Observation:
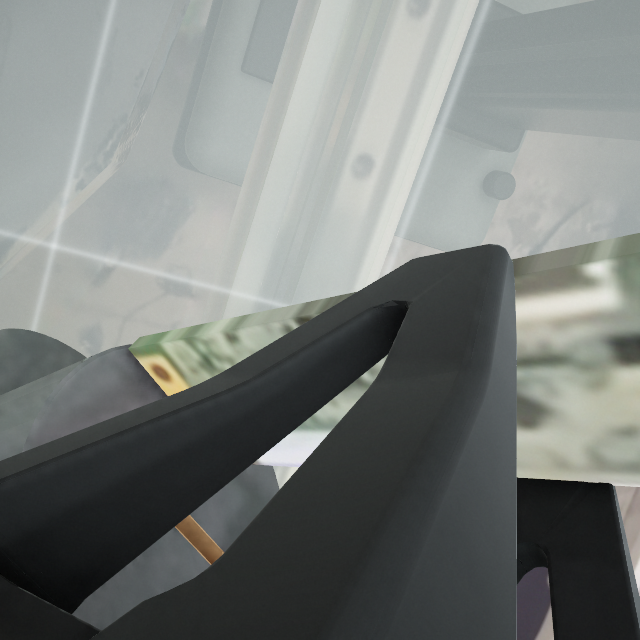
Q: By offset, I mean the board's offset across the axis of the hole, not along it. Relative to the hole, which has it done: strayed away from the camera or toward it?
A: away
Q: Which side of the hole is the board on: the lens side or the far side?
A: the far side
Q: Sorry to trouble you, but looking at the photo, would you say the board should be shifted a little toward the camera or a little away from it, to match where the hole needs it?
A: toward
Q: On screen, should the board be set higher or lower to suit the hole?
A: lower
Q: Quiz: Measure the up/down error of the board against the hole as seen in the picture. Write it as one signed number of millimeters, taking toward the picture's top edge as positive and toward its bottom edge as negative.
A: +24 mm
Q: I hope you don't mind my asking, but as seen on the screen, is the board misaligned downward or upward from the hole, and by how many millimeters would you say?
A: Upward, 24 mm
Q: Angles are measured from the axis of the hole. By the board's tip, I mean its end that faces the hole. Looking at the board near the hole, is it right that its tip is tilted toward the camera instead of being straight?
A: No
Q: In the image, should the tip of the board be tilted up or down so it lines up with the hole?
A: down
